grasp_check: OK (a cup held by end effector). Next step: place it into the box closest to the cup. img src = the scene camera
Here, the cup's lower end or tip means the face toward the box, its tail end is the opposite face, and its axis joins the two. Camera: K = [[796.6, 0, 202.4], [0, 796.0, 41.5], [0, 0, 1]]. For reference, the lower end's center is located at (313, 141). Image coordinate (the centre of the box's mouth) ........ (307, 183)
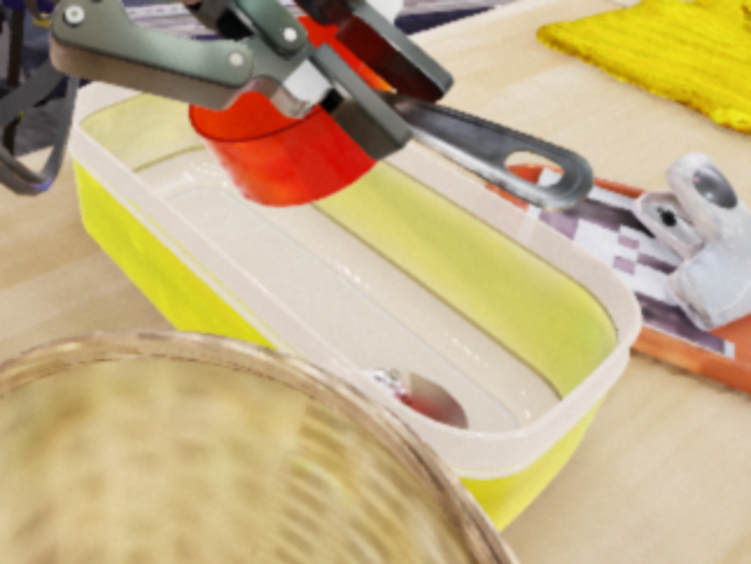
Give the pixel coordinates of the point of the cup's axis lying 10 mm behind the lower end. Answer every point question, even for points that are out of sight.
(302, 122)
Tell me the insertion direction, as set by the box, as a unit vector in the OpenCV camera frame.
[-0.04, 0.90, 0.43]
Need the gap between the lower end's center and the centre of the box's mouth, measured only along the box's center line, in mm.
20.0
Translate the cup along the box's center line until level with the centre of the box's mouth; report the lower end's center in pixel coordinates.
(308, 183)
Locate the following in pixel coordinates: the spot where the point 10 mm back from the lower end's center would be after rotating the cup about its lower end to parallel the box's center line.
(315, 119)
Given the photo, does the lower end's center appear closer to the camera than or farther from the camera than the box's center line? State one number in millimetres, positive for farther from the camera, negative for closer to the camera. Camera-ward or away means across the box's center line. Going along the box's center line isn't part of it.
-0.2
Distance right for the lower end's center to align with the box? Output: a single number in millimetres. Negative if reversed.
-0.4
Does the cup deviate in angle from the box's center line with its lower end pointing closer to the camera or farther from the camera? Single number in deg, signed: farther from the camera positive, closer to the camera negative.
10
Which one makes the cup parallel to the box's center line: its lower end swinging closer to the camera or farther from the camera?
closer
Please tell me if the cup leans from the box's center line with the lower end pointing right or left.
right
